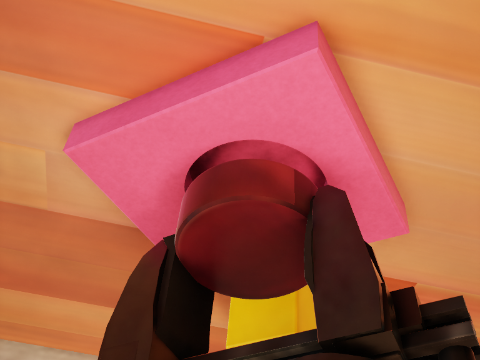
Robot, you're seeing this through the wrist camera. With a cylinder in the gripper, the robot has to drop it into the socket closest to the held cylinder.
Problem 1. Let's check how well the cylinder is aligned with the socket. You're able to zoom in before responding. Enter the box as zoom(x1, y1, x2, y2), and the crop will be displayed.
zoom(120, 90, 390, 360)
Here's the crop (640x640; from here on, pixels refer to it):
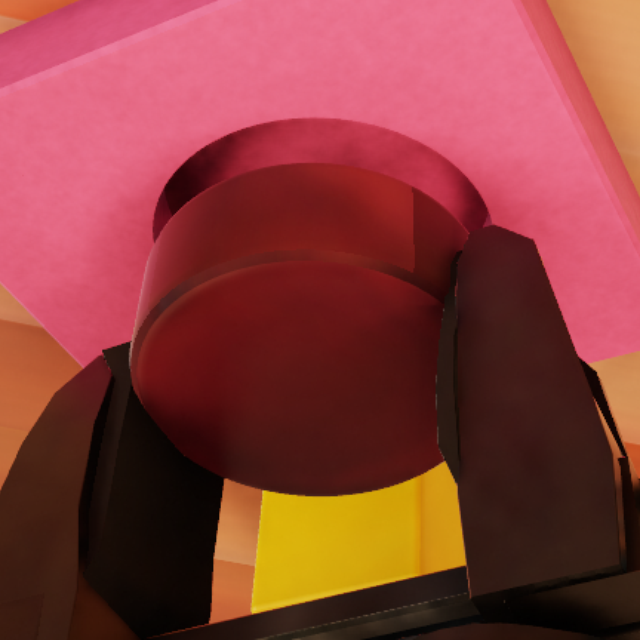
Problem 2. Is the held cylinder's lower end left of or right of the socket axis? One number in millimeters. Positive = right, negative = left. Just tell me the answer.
-0.3
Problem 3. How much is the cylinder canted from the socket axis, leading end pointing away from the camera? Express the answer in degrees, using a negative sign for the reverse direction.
4
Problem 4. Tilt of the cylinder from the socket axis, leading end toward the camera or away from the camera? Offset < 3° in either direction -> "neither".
away
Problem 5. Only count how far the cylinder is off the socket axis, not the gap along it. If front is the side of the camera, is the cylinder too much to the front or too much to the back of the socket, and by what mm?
Too much to the front, 1.8 mm.
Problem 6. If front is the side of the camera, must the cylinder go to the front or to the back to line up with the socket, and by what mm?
To the back, 1.8 mm.
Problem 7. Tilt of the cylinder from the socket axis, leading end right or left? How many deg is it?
left, 1°
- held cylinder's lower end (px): (316, 288)
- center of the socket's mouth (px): (322, 246)
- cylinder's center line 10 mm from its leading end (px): (313, 347)
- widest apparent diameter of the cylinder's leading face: 339 px
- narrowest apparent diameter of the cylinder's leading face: 244 px
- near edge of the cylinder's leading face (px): (326, 156)
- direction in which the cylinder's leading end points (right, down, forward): [0.05, -0.66, 0.75]
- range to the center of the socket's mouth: 17.1 cm
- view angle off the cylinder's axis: 44°
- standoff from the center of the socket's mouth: 8.8 mm
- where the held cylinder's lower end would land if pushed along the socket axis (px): (320, 237)
